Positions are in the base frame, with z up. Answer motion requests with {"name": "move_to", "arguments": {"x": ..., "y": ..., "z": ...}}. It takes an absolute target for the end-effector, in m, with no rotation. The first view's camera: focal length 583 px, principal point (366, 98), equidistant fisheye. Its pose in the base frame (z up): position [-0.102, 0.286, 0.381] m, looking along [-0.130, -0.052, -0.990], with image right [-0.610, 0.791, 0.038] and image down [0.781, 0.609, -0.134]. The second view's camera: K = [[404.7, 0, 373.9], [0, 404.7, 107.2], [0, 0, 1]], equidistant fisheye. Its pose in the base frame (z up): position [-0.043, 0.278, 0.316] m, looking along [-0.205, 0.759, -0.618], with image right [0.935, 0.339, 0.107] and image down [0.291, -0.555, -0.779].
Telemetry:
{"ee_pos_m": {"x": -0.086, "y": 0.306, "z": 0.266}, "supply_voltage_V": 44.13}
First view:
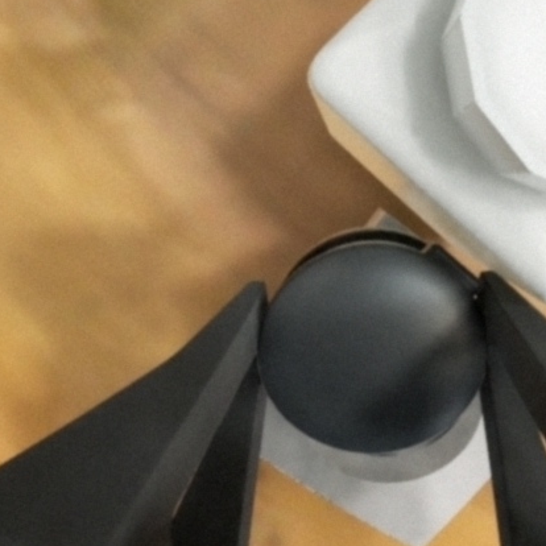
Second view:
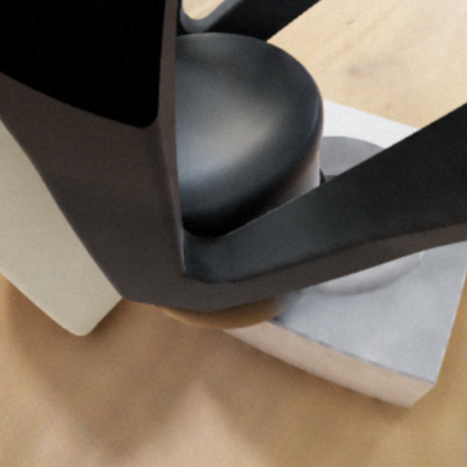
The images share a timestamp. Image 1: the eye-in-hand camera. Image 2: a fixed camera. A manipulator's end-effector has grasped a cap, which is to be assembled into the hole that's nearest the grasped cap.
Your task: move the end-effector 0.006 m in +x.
{"name": "move_to", "arguments": {"x": -0.080, "y": 0.306, "z": 0.266}}
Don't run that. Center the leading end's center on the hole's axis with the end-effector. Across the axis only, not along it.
{"name": "move_to", "arguments": {"x": -0.069, "y": 0.325, "z": 0.266}}
